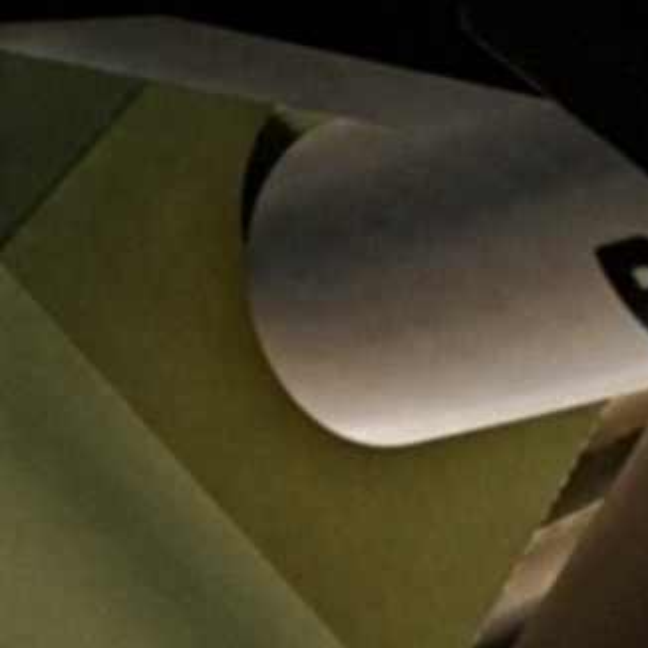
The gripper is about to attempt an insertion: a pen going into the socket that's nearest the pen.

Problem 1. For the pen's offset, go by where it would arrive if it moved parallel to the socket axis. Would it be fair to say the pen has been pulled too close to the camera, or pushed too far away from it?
pulled
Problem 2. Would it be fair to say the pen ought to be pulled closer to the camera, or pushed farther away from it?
pushed
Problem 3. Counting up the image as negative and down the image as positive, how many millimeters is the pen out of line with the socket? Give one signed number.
+3 mm
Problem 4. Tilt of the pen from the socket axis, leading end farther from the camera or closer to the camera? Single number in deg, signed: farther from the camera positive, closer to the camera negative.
1
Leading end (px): (381,277)
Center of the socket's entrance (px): (372,227)
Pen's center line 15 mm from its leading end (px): (575,217)
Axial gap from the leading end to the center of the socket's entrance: 8 mm
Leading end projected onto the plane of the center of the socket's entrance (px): (280,307)
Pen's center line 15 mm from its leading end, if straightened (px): (580,218)
